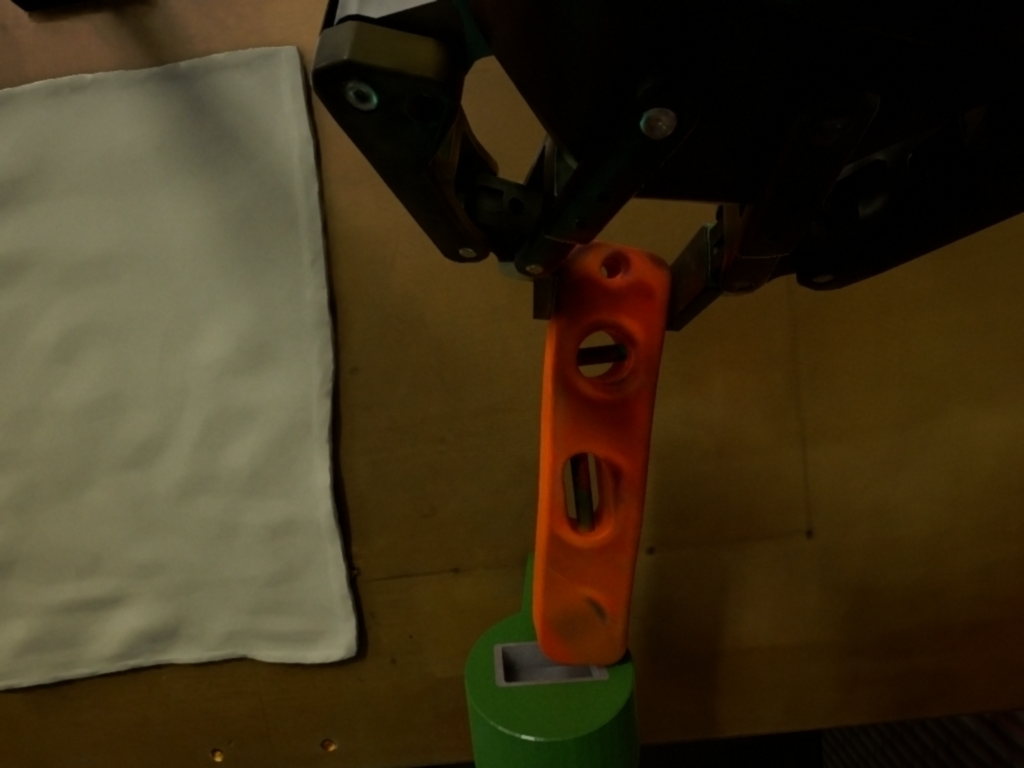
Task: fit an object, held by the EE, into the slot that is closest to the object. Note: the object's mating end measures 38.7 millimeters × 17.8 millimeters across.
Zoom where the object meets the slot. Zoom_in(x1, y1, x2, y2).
zoom_in(340, 280, 790, 730)
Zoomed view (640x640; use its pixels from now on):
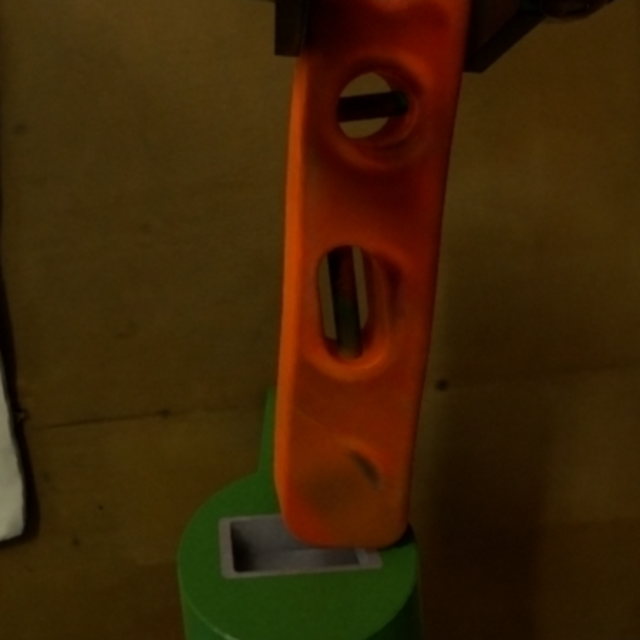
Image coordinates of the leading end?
(336, 527)
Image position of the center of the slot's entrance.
(295, 541)
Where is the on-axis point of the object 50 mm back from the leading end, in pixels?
(348, 377)
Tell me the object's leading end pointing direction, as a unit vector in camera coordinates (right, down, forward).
[-0.05, 0.99, 0.17]
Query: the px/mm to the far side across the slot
2.5
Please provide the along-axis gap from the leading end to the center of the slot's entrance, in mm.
2 mm
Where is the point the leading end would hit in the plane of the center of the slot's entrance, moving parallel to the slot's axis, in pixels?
(336, 534)
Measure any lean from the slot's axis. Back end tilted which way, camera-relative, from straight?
Toward the camera.
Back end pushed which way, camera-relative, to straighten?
Away from the camera.
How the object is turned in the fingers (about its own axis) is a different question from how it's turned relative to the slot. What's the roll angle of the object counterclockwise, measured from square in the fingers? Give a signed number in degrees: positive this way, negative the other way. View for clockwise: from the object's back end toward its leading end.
1
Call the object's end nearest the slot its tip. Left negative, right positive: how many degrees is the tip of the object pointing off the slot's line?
-8°
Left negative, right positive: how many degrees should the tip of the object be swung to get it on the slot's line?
8°
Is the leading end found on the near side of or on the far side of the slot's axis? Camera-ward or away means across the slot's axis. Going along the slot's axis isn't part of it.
far side
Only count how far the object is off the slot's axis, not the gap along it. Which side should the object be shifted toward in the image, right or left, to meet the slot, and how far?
Left, 13 mm
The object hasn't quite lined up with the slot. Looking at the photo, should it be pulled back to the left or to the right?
It should be pulled back to the left.
